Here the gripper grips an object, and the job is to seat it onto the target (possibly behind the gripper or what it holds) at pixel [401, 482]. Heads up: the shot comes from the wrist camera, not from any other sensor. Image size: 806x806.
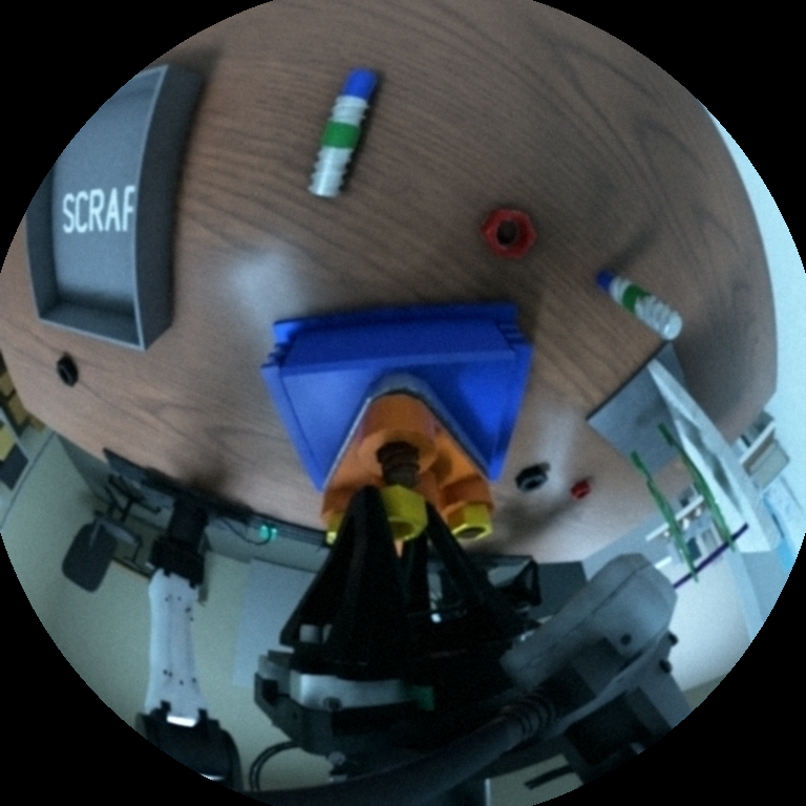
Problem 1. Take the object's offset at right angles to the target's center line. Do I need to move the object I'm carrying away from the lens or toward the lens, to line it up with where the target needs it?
I need to move it toward the lens.

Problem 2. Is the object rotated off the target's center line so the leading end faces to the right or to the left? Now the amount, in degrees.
left, 3°

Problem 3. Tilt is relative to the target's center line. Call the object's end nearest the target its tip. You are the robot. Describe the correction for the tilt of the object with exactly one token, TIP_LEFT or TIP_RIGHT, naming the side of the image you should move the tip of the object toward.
TIP_RIGHT

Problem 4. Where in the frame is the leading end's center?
(390, 502)

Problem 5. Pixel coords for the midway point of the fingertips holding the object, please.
(394, 500)

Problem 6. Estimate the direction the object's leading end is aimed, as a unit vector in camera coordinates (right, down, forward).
[-0.08, -0.66, 0.74]

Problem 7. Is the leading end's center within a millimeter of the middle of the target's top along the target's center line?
no

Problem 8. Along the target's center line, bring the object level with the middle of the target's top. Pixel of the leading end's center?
(390, 489)

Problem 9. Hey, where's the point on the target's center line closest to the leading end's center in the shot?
(401, 495)
